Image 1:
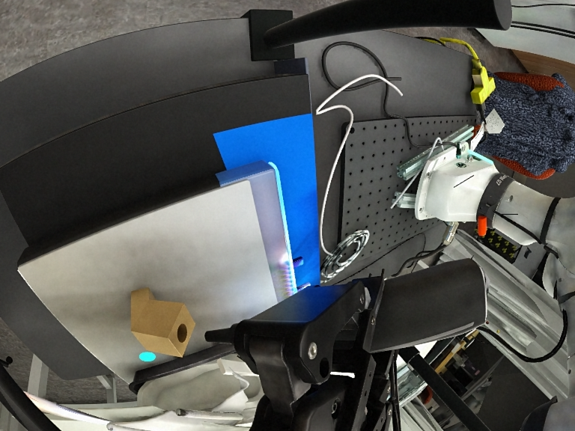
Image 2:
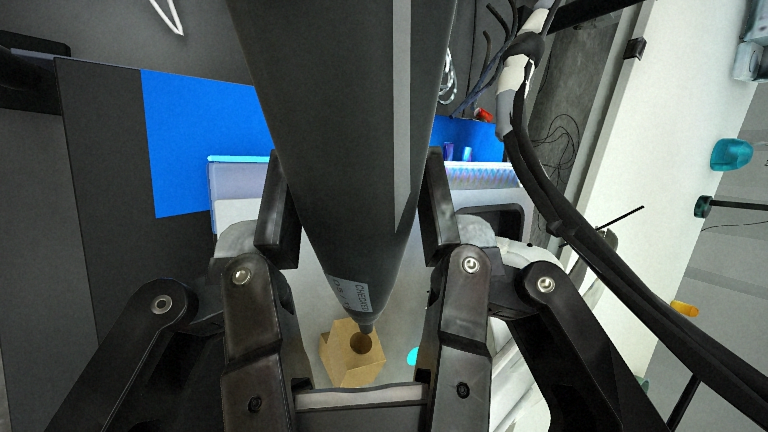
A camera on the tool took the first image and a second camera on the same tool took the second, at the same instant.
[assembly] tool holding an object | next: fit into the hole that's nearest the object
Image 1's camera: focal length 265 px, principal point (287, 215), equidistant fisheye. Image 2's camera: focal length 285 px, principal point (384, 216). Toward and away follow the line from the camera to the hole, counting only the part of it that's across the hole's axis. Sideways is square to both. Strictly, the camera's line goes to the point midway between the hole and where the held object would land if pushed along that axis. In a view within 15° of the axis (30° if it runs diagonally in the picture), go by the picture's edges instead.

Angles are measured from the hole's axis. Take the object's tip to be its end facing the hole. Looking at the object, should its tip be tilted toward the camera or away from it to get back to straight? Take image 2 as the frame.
toward

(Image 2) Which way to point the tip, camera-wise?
Toward the camera.

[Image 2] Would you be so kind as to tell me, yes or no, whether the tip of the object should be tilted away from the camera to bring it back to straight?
No

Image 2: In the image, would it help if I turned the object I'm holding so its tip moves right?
No

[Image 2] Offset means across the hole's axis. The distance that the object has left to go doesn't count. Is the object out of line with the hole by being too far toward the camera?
Yes

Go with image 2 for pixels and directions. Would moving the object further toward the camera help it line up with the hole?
No

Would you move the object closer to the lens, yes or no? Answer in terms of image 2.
No
